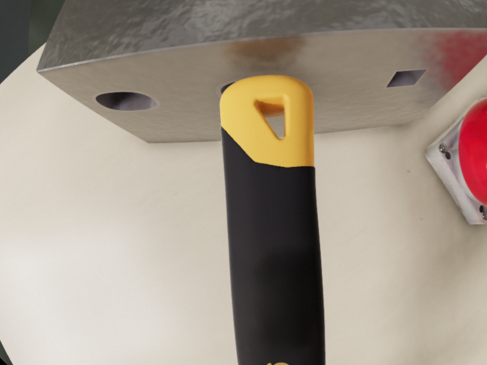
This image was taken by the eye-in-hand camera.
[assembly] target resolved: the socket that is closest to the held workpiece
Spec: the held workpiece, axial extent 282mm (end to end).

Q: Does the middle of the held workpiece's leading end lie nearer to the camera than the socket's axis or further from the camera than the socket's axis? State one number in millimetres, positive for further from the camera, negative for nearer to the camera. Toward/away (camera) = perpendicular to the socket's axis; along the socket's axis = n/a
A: -21

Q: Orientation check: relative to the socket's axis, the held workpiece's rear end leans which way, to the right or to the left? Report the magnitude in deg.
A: 0.4° right

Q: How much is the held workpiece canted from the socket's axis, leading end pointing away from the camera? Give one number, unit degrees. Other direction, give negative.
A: -0.6
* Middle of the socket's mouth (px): [259, 91]
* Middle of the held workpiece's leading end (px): [265, 83]
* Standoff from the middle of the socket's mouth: 7 mm
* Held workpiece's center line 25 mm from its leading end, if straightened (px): [268, 145]
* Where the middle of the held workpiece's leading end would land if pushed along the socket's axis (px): [264, 69]
